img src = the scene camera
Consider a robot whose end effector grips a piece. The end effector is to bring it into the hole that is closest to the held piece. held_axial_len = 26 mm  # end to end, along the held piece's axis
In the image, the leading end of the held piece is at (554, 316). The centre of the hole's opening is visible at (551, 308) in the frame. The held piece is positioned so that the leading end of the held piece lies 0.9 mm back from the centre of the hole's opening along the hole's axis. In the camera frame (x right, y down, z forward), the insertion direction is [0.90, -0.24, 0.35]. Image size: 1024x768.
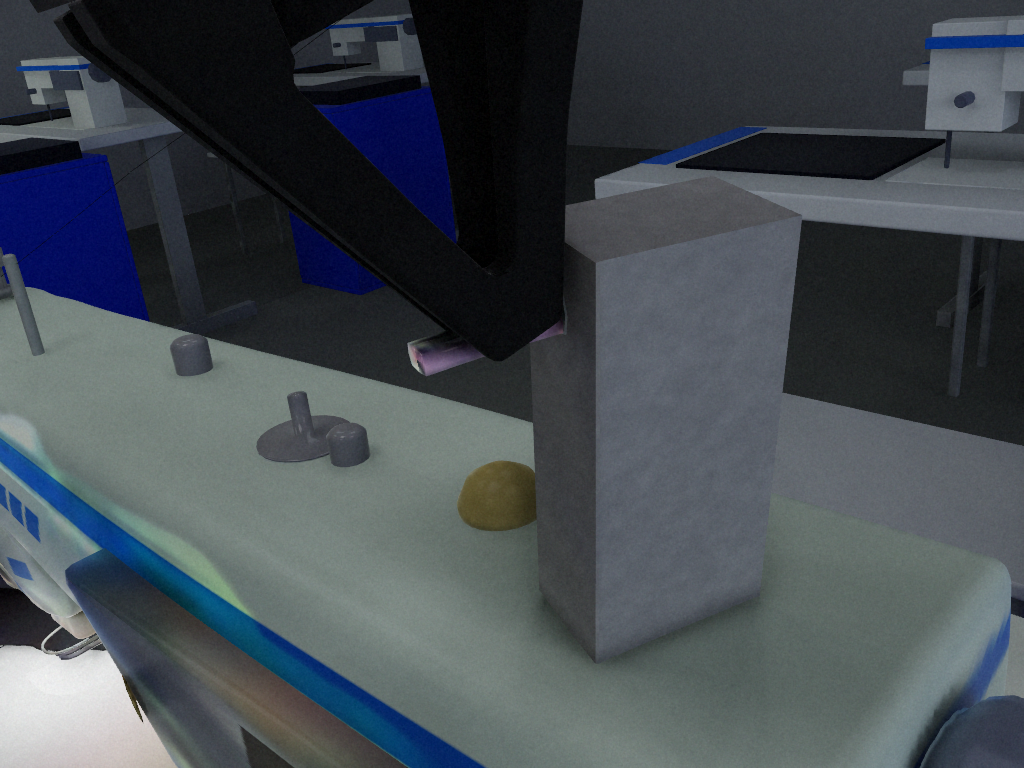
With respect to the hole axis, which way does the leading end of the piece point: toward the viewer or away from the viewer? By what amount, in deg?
1° toward
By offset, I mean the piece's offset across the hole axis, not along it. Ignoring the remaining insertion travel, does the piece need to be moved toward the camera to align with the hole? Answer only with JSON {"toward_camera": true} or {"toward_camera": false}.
{"toward_camera": false}
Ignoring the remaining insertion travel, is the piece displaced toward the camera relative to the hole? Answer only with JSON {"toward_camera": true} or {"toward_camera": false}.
{"toward_camera": true}
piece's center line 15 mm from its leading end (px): (476, 340)
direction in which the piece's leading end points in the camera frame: [0.90, -0.30, 0.33]
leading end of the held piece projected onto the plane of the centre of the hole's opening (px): (559, 315)
